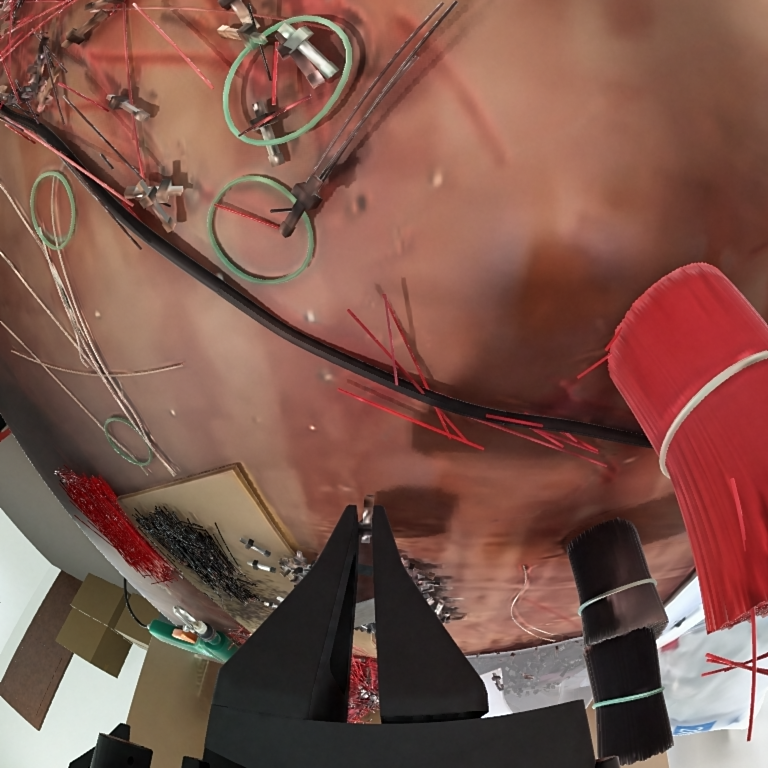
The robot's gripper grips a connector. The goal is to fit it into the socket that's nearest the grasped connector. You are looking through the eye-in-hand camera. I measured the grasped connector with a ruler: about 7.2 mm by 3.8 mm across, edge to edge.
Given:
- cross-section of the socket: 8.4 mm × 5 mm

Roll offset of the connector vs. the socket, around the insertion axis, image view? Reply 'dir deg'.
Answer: ccw 6
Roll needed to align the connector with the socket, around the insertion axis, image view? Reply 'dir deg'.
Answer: cw 6
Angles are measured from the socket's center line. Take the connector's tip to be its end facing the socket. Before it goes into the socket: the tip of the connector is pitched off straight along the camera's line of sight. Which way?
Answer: Toward the lens
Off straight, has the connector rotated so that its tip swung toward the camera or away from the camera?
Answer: Toward the camera
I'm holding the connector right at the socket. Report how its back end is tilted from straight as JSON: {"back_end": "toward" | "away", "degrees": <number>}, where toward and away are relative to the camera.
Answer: {"back_end": "away", "degrees": 18}
